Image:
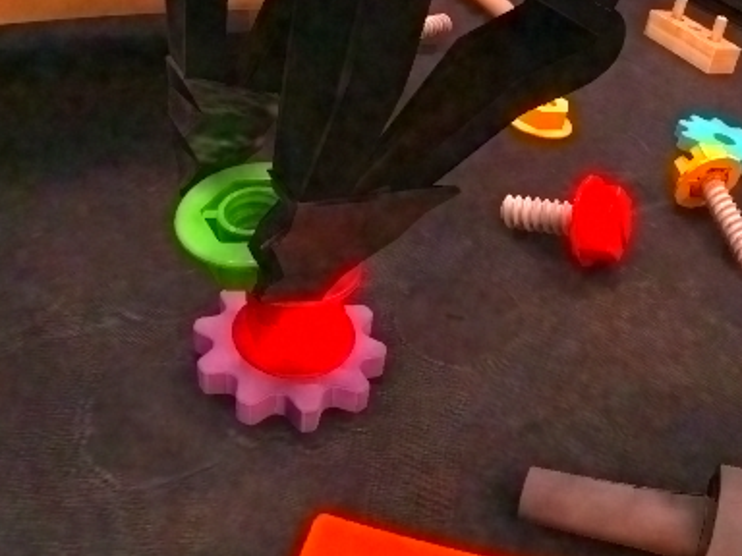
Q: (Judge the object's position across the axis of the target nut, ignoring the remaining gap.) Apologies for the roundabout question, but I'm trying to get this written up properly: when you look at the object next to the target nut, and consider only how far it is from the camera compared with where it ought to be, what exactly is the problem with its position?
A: It's too close to the camera
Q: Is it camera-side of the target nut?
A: Yes.
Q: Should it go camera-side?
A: No.
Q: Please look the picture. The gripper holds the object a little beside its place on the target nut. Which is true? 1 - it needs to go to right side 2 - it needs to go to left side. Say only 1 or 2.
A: 1
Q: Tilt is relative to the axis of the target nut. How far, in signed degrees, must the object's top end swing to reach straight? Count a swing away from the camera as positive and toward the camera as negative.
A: +4°
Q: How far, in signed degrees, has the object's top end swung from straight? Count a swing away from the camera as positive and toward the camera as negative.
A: -4°
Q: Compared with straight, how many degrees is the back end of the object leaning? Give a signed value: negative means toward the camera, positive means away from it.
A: -4°
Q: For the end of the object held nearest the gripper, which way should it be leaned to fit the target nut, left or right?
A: right
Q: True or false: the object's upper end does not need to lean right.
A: false
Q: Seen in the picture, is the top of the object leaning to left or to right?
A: left
